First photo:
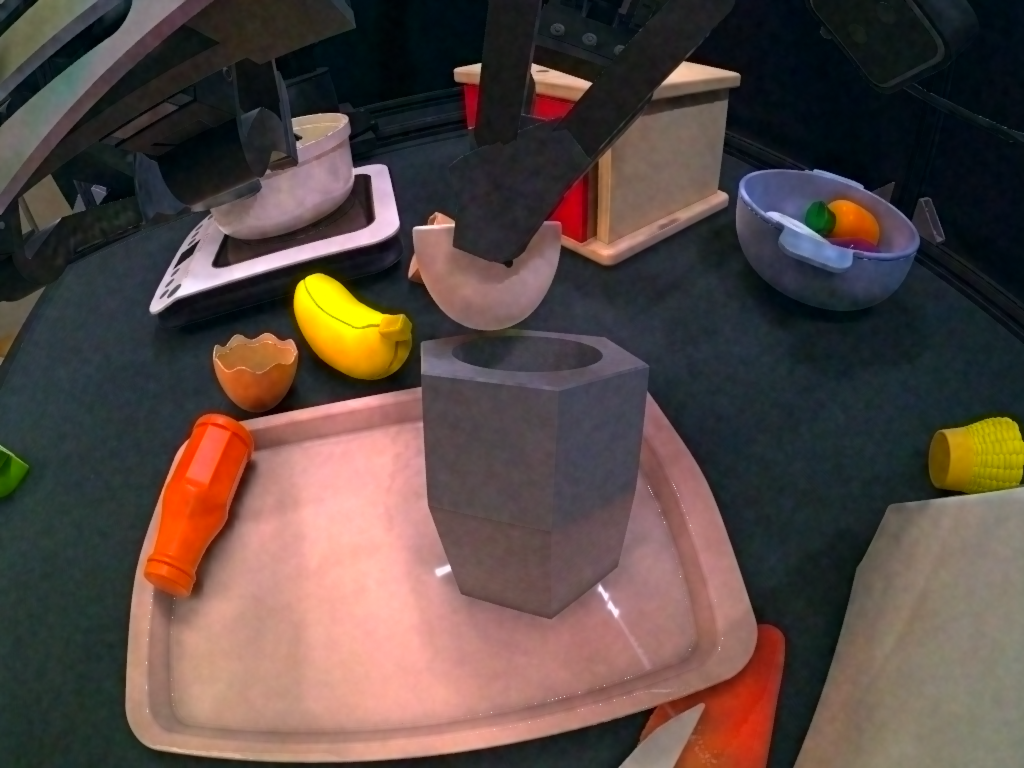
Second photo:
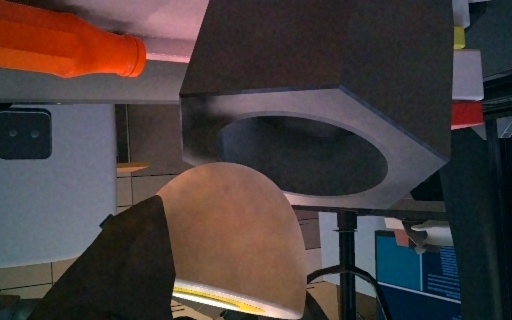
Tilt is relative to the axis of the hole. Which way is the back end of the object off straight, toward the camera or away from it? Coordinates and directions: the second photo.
Away from the camera, by 2.8°.

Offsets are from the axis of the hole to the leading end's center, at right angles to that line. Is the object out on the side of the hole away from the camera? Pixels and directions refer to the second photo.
Yes

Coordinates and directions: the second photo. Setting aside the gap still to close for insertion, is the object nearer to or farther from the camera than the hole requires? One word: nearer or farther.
farther

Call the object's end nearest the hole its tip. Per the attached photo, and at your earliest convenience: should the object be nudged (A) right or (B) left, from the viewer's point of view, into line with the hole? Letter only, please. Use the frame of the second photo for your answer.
A

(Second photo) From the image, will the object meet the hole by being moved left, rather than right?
No

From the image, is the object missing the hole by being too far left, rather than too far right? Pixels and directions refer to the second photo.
Yes
